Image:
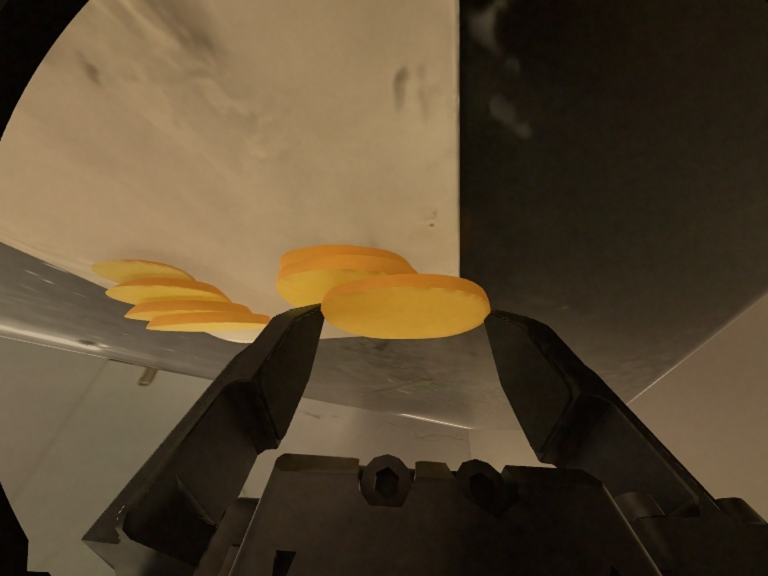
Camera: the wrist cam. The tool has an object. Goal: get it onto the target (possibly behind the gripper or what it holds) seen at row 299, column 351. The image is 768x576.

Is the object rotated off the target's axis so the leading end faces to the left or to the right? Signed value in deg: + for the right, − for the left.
-1

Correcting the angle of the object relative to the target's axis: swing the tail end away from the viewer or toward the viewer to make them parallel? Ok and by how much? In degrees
toward, 1 degree

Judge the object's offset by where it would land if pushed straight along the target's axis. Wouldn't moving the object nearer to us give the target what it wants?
No

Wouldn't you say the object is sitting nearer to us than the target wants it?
Yes
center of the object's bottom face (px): (403, 307)
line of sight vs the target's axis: 61 degrees
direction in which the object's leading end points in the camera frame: [0.03, -0.84, 0.54]
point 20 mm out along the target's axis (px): (346, 338)
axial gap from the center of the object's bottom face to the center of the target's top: 5.4 mm
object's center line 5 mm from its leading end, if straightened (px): (403, 317)
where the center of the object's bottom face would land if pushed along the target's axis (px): (403, 297)
